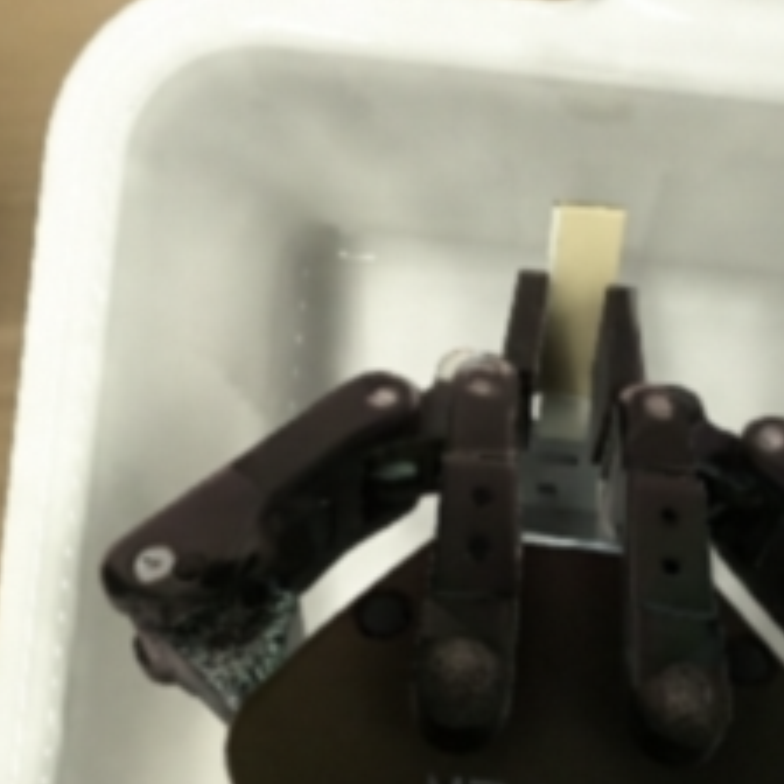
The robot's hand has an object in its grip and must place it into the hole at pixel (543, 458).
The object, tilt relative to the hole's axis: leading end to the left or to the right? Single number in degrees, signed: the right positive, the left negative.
2
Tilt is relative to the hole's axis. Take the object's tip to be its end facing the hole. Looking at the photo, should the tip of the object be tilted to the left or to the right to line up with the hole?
To the left.
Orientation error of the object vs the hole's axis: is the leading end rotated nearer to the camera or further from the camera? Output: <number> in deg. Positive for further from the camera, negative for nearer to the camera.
1
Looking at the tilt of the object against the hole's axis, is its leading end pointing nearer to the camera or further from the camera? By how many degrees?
Further, 1 degree
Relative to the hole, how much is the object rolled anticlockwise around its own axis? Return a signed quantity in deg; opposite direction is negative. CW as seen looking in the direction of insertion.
-4
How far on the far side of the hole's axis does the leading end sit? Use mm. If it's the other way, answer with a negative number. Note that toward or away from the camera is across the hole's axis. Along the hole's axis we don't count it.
4
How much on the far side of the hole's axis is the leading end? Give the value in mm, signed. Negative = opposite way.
4
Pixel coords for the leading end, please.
(561, 436)
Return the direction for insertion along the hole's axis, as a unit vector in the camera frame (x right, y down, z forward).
[-0.09, 0.86, 0.49]
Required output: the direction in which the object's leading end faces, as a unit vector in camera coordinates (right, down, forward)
[-0.05, 0.86, 0.51]
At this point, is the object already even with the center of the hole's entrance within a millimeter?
No
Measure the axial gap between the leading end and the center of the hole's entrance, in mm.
4 mm
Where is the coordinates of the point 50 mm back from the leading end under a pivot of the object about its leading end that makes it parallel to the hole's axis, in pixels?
(593, 232)
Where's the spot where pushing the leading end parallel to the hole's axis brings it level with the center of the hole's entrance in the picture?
(558, 452)
